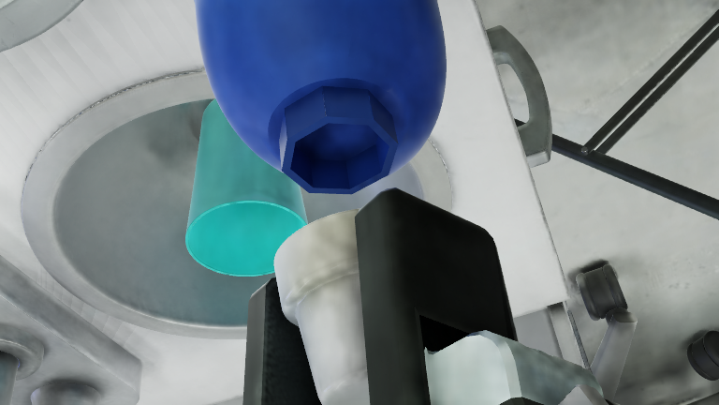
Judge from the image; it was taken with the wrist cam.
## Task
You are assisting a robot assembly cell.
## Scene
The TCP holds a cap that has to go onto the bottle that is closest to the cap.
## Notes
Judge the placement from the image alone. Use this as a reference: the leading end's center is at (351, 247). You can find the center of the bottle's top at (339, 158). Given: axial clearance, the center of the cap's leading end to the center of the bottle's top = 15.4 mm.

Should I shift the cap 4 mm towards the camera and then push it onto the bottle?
Not yet. Tilt the cap's back end 5.5° left and 9.5° towards the camera, pivoting on its leading end. Then make that move, and slide it straight on.
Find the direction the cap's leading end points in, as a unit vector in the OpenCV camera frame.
[-0.22, -0.84, 0.50]
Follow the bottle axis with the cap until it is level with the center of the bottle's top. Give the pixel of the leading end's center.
(341, 174)
